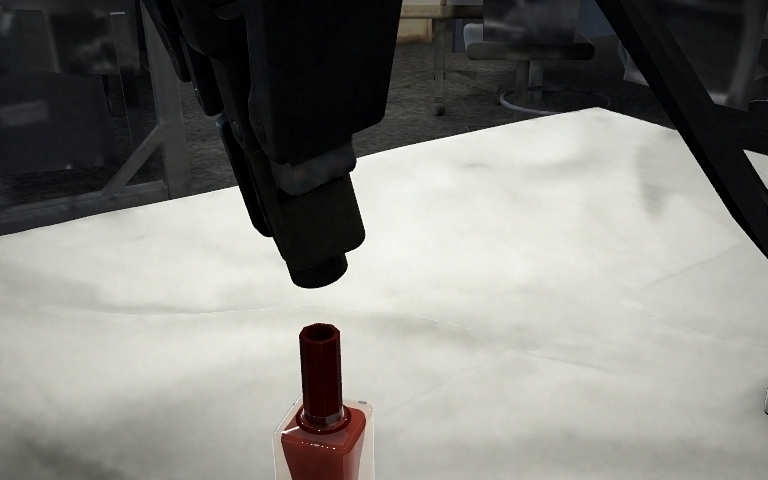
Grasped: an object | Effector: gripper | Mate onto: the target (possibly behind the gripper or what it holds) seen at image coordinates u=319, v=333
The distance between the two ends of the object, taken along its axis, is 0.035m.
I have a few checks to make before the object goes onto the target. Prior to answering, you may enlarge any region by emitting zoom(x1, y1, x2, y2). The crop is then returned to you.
zoom(220, 210, 390, 380)
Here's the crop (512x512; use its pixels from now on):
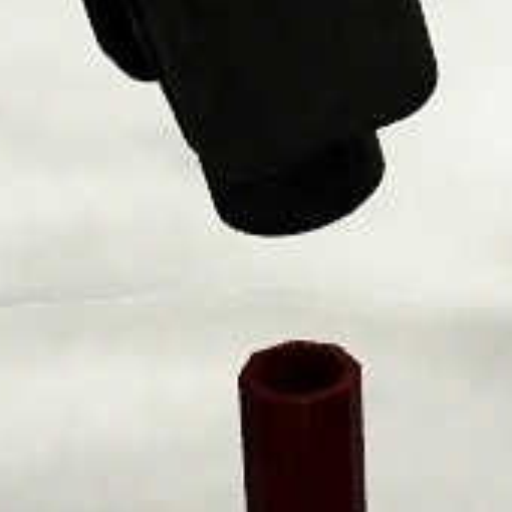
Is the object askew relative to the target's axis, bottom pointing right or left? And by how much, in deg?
12 degrees right
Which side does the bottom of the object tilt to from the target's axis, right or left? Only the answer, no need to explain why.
Right
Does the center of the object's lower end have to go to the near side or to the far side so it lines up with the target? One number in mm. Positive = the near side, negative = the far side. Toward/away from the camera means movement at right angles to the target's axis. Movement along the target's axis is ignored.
-8
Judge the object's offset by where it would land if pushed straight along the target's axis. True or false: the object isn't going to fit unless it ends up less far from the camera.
False
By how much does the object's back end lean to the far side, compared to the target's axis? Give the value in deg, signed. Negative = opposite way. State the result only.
-7
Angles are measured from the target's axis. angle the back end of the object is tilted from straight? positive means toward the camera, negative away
+7°
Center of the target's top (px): (299, 370)
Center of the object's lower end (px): (300, 184)
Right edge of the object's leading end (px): (385, 165)
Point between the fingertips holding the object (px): (265, 81)
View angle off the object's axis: 57 degrees
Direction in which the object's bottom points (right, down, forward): [0.20, 0.82, 0.53]
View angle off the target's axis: 59 degrees
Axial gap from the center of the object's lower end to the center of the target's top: 26 mm
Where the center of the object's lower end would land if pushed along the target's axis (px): (311, 412)
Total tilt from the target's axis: 14 degrees
